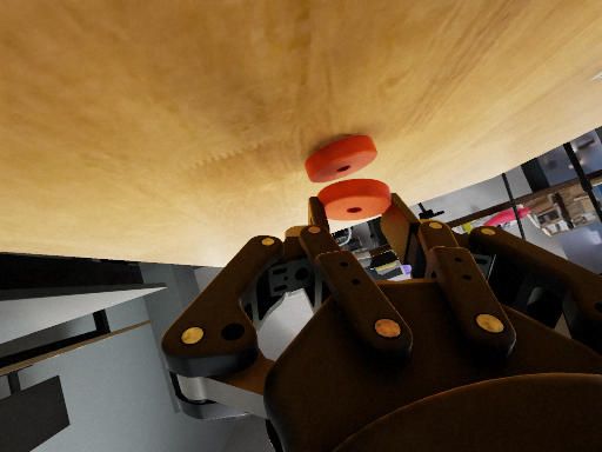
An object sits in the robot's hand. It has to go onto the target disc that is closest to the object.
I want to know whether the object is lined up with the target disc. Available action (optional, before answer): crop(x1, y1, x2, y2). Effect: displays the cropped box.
crop(290, 110, 420, 240)
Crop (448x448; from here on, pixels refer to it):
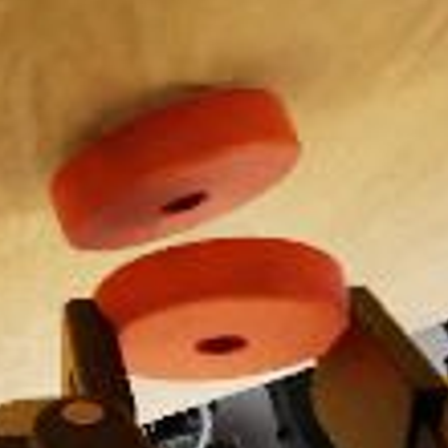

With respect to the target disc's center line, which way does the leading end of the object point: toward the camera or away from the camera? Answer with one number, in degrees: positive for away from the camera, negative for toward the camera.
+13

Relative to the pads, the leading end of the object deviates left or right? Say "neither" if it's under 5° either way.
neither

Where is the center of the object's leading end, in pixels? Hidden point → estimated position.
[215, 286]

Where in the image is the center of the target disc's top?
[184, 204]

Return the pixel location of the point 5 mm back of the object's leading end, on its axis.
[218, 317]

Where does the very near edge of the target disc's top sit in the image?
[172, 171]

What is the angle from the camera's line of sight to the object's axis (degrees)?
68

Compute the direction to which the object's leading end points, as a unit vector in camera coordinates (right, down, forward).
[-0.05, -0.96, 0.29]

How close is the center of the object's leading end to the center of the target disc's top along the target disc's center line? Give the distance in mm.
13.2 mm

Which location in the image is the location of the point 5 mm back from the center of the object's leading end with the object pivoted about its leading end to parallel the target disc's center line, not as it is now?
[226, 317]

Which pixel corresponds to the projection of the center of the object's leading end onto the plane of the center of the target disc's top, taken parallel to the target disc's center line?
[185, 207]

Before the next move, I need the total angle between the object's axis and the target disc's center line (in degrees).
18
